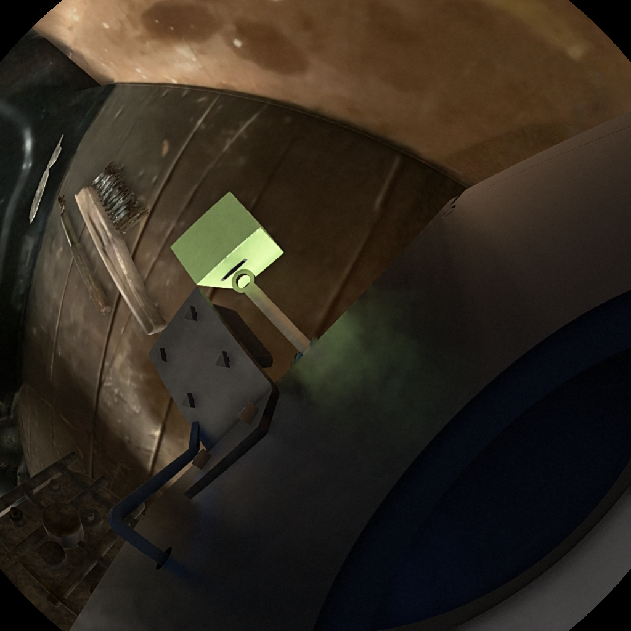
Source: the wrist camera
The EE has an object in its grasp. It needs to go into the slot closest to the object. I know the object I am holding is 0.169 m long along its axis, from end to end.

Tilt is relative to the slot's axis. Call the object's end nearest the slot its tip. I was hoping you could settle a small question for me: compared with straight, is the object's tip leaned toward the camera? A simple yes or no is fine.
No
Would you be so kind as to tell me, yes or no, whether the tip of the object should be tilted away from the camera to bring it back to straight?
No
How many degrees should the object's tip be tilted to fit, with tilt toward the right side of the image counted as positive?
4°
